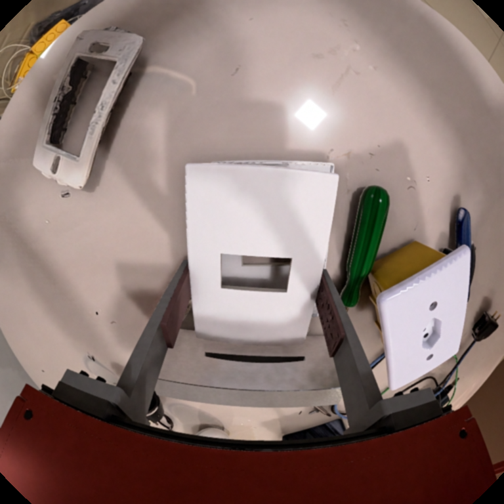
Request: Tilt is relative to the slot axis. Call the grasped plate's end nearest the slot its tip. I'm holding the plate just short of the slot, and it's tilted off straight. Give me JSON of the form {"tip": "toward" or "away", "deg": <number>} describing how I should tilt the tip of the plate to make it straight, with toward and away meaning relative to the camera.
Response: {"tip": "toward", "deg": 3}
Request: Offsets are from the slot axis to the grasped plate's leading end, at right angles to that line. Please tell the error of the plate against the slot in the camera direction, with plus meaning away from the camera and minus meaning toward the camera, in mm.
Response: -2 mm
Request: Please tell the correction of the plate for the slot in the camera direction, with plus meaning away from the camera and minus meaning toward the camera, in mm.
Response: +2 mm
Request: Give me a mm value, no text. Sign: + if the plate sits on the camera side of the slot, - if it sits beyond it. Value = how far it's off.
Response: 2
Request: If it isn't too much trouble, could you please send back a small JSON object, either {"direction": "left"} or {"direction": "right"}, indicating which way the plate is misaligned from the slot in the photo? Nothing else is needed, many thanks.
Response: {"direction": "left"}
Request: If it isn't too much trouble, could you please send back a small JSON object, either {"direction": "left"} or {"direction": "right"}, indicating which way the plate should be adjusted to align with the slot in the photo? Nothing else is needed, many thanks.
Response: {"direction": "right"}
